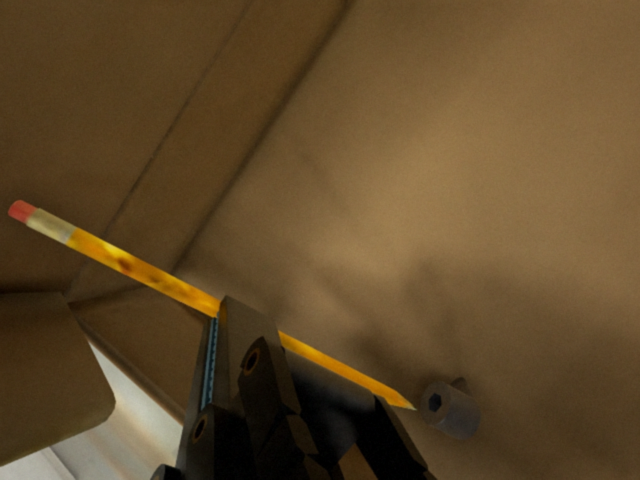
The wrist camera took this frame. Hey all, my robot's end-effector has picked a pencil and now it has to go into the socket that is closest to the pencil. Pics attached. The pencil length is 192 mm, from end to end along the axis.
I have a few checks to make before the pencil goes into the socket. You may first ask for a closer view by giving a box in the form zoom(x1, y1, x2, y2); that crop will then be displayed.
zoom(350, 350, 470, 470)
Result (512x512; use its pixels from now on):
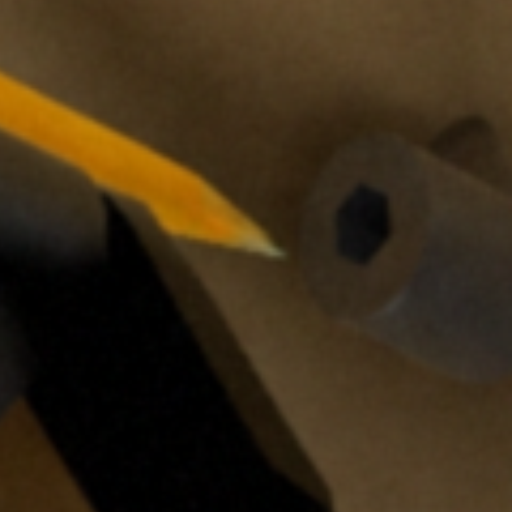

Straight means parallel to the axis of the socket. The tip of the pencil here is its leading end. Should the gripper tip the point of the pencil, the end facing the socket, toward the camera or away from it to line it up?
Toward the camera

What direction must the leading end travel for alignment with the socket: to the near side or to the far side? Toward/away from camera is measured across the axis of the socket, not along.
Near side

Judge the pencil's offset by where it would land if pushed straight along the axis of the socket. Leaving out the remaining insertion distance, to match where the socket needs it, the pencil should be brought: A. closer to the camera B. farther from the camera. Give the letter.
A

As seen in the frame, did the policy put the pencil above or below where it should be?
Below

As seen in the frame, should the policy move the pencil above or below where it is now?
Above

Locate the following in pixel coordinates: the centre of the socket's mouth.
[362, 224]

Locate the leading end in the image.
[286, 255]

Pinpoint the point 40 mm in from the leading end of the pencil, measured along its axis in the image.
[39, 131]

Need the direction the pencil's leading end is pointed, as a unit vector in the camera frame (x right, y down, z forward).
[0.78, 0.51, 0.37]

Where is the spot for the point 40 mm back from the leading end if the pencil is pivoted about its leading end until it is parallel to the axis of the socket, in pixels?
[18, 120]

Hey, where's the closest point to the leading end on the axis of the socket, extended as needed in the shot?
[331, 207]

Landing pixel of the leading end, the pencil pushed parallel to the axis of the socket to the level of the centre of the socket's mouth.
[317, 270]

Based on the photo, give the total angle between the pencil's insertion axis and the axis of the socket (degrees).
7°
